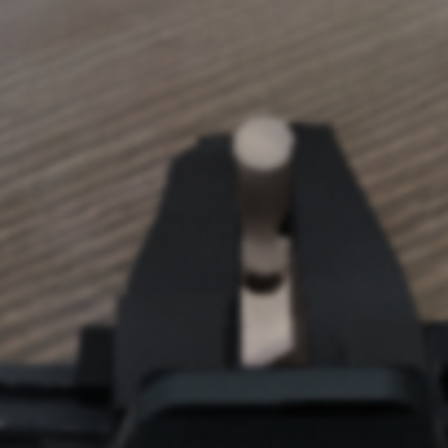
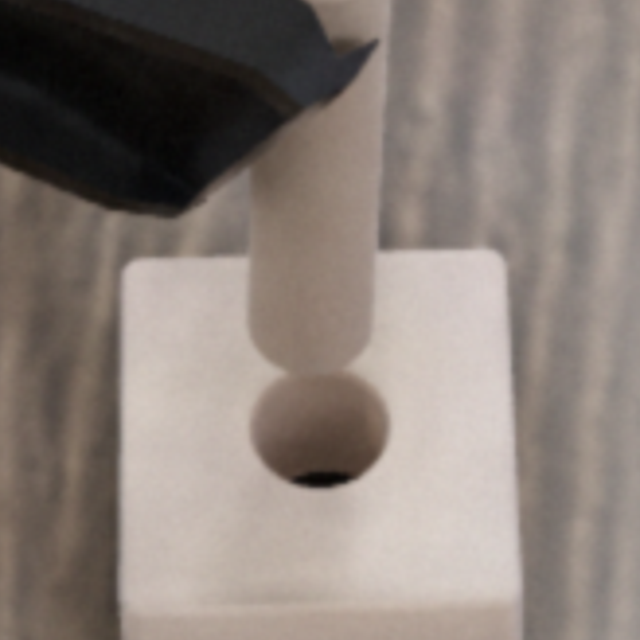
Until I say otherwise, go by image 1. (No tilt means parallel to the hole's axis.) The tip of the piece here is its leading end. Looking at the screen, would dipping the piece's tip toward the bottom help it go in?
No

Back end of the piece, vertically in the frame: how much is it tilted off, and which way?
3°, up

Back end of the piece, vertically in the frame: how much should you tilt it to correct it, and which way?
3°, down
